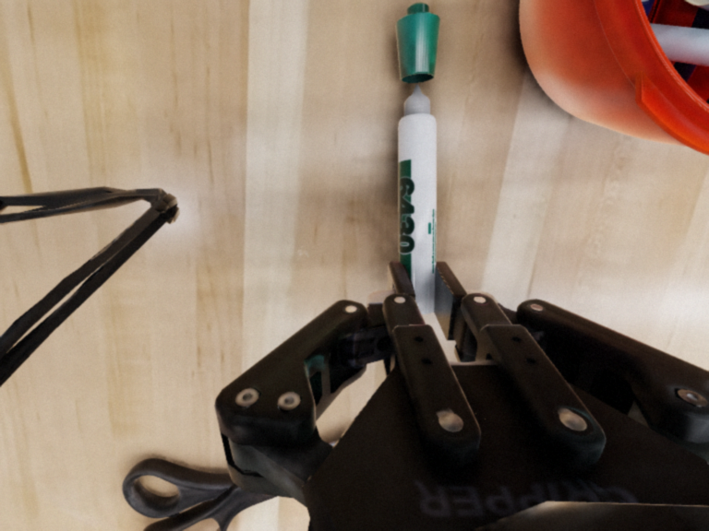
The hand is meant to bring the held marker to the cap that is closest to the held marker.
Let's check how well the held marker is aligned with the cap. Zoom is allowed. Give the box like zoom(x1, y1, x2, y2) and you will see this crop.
zoom(350, 50, 500, 200)
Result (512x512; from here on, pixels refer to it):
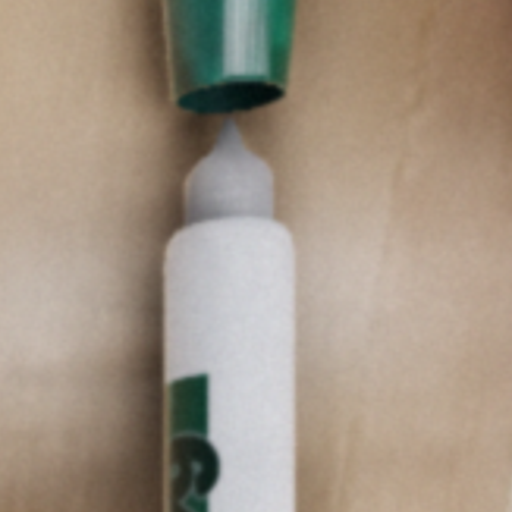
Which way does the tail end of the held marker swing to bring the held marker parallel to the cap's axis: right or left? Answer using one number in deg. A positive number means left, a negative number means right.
0
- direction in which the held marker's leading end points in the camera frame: [-0.02, -0.99, -0.11]
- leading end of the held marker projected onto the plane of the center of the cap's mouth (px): (228, 101)
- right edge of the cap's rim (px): (283, 92)
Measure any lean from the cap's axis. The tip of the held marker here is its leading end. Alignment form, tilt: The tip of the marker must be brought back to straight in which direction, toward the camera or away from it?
The tip must be brought back 8° toward the camera.
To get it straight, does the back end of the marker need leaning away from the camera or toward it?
Away from the camera
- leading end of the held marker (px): (228, 120)
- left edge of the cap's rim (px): (176, 103)
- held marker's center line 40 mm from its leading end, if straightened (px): (226, 427)
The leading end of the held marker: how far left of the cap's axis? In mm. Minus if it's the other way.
0.1
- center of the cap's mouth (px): (229, 98)
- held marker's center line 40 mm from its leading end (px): (228, 424)
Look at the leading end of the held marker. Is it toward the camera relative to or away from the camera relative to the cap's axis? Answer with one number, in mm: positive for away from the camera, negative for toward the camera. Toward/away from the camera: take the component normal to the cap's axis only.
1.8
